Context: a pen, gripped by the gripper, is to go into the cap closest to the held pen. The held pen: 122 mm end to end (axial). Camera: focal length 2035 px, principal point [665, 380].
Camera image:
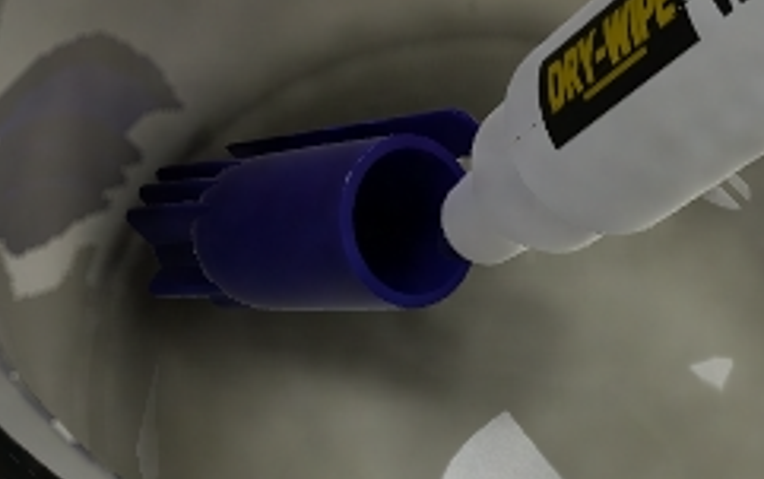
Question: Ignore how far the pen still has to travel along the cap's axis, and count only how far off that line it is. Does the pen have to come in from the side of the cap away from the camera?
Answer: No
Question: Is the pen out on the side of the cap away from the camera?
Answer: No
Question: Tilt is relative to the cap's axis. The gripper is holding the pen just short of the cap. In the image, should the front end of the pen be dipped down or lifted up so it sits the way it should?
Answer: up
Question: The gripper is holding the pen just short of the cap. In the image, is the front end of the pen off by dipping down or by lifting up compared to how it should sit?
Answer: down
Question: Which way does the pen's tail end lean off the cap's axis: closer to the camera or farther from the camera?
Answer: Closer
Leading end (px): [446, 249]
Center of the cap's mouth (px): [413, 221]
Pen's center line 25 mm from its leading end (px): [578, 150]
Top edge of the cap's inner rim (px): [407, 147]
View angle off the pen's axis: 29°
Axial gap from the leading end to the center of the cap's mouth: 1.15 cm
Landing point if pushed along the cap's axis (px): [365, 254]
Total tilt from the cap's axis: 20°
